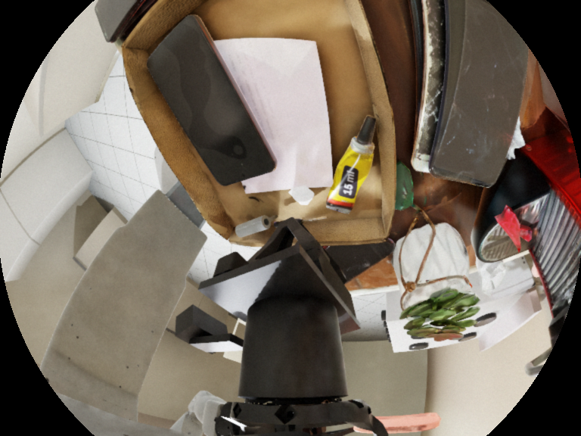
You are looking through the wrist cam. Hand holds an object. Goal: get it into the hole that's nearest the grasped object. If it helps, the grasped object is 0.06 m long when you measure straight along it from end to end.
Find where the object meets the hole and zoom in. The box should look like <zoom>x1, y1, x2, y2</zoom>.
<zoom>220, 170, 320, 270</zoom>
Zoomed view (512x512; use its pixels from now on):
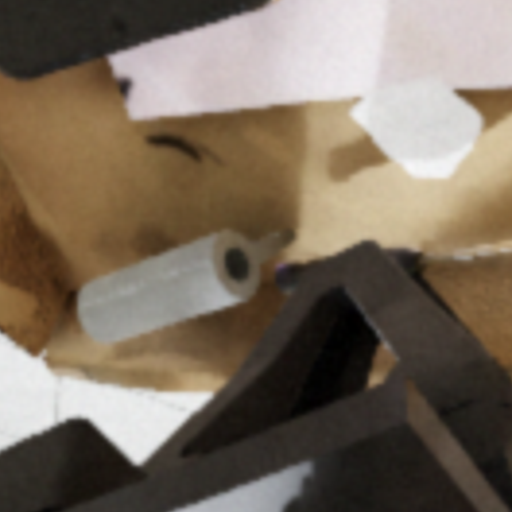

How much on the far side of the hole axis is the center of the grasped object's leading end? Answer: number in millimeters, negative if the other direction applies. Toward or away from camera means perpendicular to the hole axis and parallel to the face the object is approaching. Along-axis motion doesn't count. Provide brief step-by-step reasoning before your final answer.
Leading end at (283, 278), hole at (237, 264)
Gap along the axis ≈ 4.8 mm
Pushed straight in, it lands at (265, 284)
Its miss has a component of 20.7 px to the far side
Scale that way ≈ 2.98 px/mm
Offset = 20.7 / 2.98 = 6.9 mm
So: +6.9

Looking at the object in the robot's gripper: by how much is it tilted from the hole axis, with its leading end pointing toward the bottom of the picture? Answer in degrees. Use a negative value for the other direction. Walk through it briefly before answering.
Leading end at (283, 278)
50 mm back along its center line: (495, 249)
If it were straight, that would be at (497, 208)
The difference has a component of 38.4 px toward the bottom of the picture
At about 5.6 px/mm, that's 38.4 / 5.6 = 6.9 mm
Its back end leans asin(6.9 / 50) = 8° that way, so its leading end points toward the top of the picture
So: -8

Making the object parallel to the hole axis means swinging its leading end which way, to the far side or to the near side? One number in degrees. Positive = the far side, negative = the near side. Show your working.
If it were straight, the object would be seen about 54° from end-on
It's seen about 49° from end-on
Its back end leans 54 - 49 = 5° to the near side, so its leading end points to the far side
So: -5

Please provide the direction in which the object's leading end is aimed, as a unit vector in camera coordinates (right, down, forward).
[-0.79, 0.12, 0.60]

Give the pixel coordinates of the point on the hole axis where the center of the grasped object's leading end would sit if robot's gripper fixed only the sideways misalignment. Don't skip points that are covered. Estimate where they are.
(255, 258)
